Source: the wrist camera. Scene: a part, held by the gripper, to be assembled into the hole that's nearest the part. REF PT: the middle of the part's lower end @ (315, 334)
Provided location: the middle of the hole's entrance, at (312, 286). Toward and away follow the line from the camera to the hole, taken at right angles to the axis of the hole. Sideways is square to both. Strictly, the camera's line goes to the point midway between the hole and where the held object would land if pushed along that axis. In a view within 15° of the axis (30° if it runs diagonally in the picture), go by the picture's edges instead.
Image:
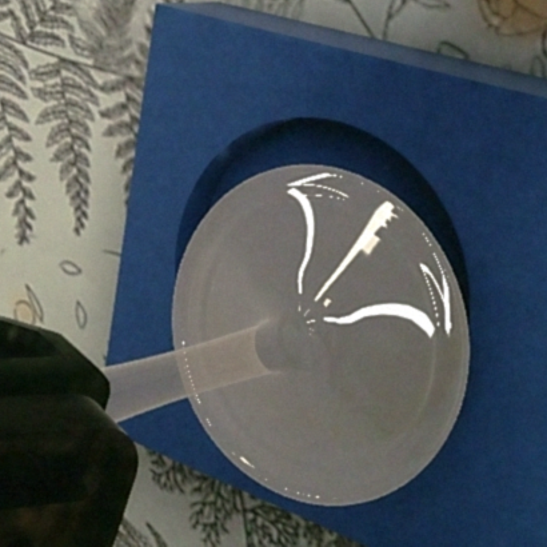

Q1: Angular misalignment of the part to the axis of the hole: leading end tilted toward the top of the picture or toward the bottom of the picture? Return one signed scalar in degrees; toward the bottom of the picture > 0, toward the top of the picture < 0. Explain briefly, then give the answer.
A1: Leading end at (315, 334)
50 mm back along its center line: (170, 376)
If it were straight, that would be at (171, 394)
The difference has a component of 16.7 px toward the top of the picture
At about 5.74 px/mm, that's 16.7 / 5.74 = 2.9 mm
Its back end leans asin(2.9 / 50) = 3° that way, so its leading end points toward the bottom of the picture
So: 3
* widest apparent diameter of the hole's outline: 342 px
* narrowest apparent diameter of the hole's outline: 286 px
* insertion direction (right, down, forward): [0.55, -0.11, 0.83]
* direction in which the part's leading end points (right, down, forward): [0.55, -0.05, 0.83]
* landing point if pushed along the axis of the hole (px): (323, 330)
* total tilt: 4 degrees
